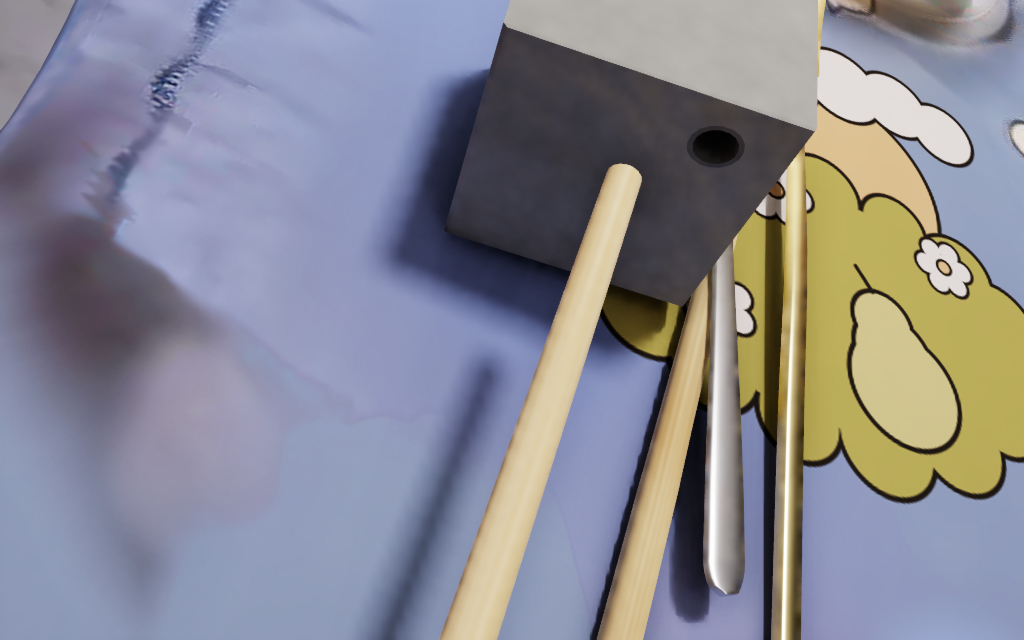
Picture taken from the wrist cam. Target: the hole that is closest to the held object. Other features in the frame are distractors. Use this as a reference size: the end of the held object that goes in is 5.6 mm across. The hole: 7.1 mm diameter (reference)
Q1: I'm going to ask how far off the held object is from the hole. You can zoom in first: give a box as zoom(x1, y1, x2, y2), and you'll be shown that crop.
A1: zoom(450, 50, 760, 360)
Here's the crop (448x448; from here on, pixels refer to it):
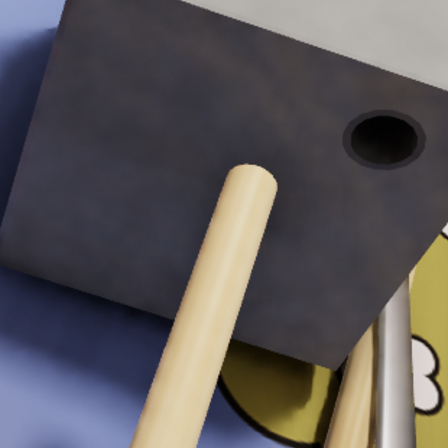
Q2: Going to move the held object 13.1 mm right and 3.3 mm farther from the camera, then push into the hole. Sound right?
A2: Not yet. Tilt the held object's back end 6 degrees right, pivoting on its leading end. Then make that move, and guide it straight in.
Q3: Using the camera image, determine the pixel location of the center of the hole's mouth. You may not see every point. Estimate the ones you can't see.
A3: (383, 140)
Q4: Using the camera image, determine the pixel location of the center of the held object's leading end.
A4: (253, 178)
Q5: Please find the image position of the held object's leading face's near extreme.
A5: (255, 159)
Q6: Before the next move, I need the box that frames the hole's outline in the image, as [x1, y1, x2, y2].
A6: [350, 115, 417, 164]
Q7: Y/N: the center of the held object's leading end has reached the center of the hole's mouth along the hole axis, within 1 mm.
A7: no
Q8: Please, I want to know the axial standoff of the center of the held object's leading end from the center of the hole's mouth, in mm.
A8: 11.0 mm
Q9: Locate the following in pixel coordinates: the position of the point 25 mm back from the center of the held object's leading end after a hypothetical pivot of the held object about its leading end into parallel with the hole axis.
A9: (219, 370)
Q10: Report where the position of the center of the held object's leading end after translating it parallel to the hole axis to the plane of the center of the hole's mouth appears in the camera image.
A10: (266, 105)
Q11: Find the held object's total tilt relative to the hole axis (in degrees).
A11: 6 degrees
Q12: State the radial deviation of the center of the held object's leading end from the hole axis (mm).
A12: 13.5 mm
